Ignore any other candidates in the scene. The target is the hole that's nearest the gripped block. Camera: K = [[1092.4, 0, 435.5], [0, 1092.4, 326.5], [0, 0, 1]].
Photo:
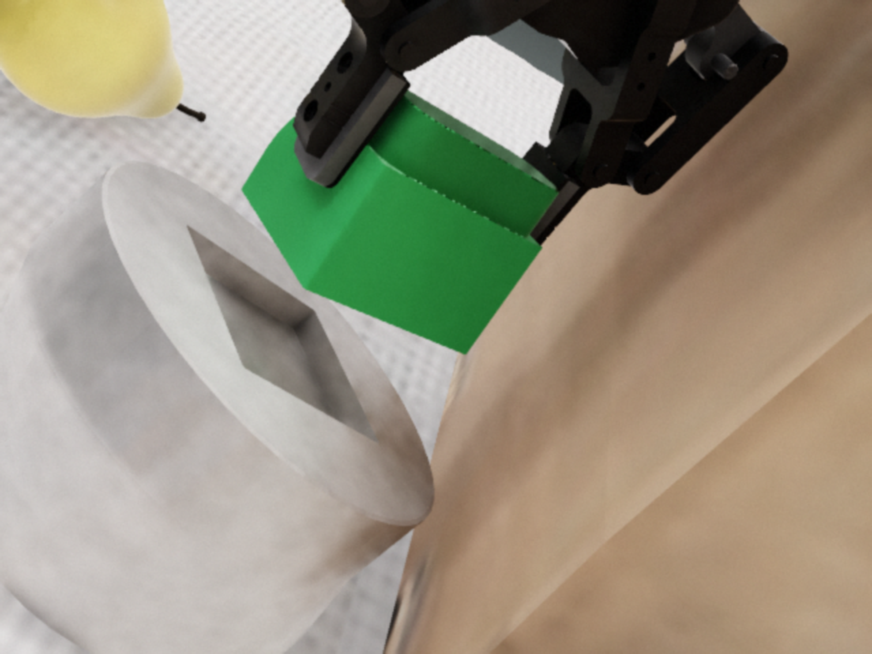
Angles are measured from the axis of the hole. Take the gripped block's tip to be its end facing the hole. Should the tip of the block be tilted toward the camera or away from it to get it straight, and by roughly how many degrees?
Toward the camera, 3°
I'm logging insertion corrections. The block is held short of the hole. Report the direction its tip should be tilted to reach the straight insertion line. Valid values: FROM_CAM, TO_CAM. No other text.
TO_CAM
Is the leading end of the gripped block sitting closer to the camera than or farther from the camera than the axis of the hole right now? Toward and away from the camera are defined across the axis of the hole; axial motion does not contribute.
Farther
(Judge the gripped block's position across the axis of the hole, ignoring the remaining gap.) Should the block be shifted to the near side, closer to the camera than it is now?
Yes
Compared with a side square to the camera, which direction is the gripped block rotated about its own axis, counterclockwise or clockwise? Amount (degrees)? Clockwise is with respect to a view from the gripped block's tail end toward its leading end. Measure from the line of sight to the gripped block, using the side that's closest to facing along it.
Counterclockwise, 34 degrees
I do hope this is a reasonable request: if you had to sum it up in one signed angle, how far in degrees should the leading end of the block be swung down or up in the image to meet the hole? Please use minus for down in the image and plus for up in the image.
+15°
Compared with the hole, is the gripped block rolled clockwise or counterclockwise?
Clockwise
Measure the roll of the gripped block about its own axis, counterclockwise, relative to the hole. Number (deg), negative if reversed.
-6
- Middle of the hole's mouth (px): [283, 335]
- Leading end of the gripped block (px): [352, 270]
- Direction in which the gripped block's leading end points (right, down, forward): [-0.55, 0.79, 0.26]
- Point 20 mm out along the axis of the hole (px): [331, 293]
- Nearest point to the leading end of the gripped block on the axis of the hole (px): [351, 276]
